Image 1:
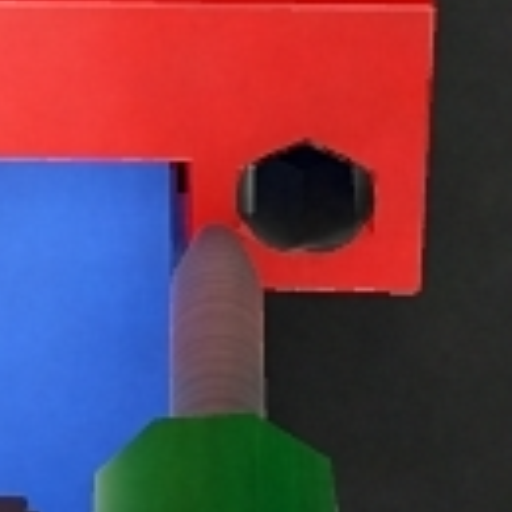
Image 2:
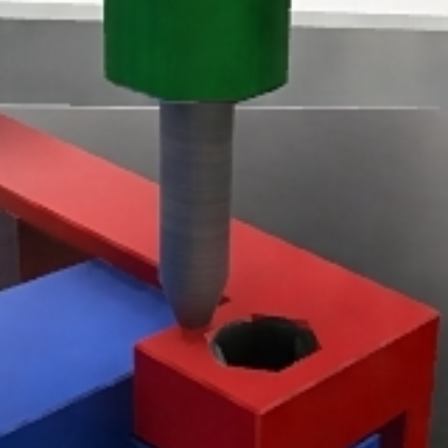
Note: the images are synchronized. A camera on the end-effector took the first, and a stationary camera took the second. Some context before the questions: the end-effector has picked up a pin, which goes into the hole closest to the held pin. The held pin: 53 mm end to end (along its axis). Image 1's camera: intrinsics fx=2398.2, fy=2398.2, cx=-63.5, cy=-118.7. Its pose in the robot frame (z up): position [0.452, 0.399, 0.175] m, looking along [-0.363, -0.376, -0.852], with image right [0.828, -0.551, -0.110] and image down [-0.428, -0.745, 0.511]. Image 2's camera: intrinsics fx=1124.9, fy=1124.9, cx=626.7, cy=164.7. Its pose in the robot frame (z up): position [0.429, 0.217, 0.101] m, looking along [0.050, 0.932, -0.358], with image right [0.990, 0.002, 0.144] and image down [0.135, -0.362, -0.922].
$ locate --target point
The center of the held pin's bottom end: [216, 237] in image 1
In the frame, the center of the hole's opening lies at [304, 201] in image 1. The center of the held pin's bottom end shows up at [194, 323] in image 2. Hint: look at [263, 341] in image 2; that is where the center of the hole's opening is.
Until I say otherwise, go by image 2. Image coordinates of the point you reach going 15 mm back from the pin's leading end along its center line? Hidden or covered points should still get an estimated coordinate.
[196, 175]

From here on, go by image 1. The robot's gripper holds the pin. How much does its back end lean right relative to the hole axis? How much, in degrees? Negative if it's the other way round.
1

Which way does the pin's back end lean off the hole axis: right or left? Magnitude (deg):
1° right

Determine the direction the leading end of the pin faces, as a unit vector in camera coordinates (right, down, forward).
[0.10, -0.51, 0.85]

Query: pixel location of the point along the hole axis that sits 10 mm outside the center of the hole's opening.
[308, 298]

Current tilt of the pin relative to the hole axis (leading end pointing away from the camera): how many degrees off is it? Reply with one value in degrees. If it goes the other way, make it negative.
0

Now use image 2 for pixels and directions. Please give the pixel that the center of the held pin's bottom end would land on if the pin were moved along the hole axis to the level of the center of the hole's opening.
[194, 329]

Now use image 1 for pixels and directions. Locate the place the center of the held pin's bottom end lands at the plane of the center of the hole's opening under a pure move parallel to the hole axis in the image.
[216, 231]

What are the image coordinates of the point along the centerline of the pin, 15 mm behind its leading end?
[217, 388]

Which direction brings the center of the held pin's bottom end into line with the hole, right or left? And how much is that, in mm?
6 mm right

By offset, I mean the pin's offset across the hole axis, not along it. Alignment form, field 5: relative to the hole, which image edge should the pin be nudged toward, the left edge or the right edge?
Right edge

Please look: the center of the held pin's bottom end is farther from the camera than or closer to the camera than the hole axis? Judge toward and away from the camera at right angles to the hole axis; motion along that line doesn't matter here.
farther

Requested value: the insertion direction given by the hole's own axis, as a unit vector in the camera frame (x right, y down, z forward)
[0.11, -0.51, 0.85]

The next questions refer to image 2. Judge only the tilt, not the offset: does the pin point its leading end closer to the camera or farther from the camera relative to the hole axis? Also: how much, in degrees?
1° farther

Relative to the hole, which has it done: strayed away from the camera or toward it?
away
